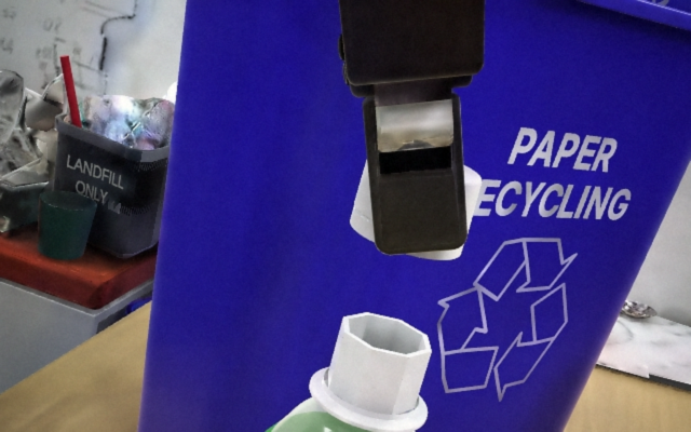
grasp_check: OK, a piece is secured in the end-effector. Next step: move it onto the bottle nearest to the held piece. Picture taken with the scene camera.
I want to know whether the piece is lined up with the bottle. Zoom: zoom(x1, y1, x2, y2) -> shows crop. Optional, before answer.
zoom(280, 170, 500, 390)
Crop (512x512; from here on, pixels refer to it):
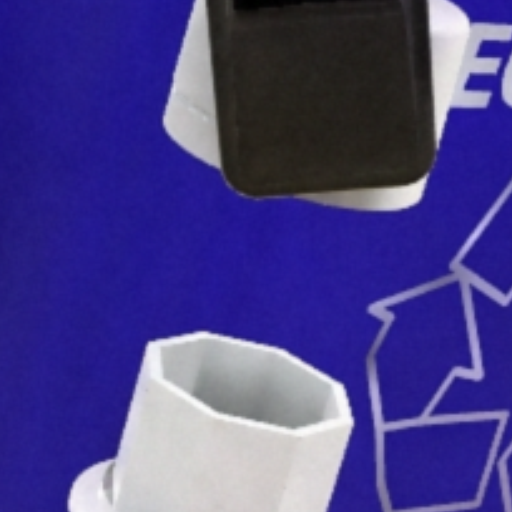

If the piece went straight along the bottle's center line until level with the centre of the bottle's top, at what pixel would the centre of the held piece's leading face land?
x=234, y=357

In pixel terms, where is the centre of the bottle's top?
x=249, y=381

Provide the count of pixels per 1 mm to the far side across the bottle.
3.4

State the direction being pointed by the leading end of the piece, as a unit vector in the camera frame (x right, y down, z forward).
[-0.25, 0.93, 0.27]

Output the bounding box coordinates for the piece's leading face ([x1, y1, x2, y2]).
[162, 108, 421, 212]

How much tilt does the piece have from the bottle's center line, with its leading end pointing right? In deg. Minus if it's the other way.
-1

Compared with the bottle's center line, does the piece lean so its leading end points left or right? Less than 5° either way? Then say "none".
none

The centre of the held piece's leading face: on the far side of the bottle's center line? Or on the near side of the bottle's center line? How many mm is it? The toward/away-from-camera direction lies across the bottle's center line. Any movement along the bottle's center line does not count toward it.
6 mm to the far side

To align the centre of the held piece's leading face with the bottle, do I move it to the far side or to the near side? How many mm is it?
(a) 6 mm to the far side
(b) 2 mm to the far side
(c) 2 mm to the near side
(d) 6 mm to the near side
d

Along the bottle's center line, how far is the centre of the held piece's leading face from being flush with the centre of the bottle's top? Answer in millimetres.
25 mm

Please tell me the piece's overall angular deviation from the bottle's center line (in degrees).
1
